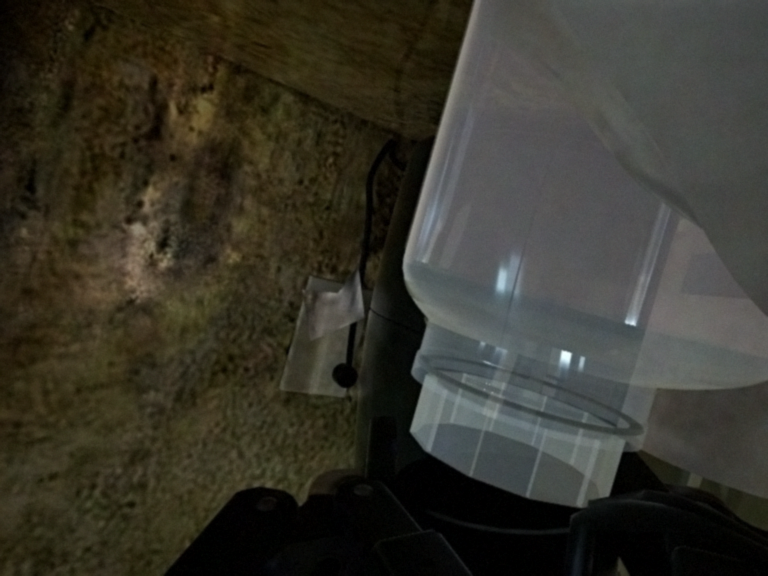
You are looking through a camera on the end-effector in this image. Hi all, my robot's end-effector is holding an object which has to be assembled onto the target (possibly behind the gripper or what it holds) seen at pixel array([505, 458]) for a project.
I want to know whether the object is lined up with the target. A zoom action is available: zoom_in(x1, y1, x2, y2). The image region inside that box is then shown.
zoom_in(290, 186, 680, 576)
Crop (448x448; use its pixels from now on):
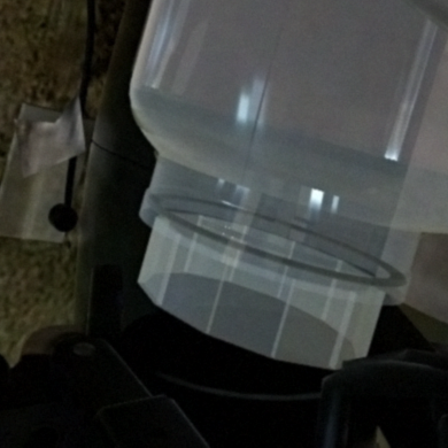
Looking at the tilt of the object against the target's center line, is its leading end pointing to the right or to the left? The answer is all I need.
Left
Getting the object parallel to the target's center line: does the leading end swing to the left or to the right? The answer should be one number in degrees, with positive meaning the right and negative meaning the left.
13.9
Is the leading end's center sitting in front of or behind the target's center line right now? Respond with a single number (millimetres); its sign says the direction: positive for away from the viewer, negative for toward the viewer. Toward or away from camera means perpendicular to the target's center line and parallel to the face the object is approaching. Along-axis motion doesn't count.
3
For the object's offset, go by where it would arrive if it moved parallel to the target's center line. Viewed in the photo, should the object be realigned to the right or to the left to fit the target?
Left
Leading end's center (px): (243, 343)
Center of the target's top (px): (247, 312)
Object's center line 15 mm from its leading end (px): (241, 411)
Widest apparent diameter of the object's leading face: 263 px
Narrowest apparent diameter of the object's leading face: 92 px
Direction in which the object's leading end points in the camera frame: [0.02, -1.00, -0.02]
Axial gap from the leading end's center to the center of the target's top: 8 mm
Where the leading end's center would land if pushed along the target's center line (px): (252, 311)
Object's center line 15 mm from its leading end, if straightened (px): (224, 408)
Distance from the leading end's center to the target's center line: 3 mm
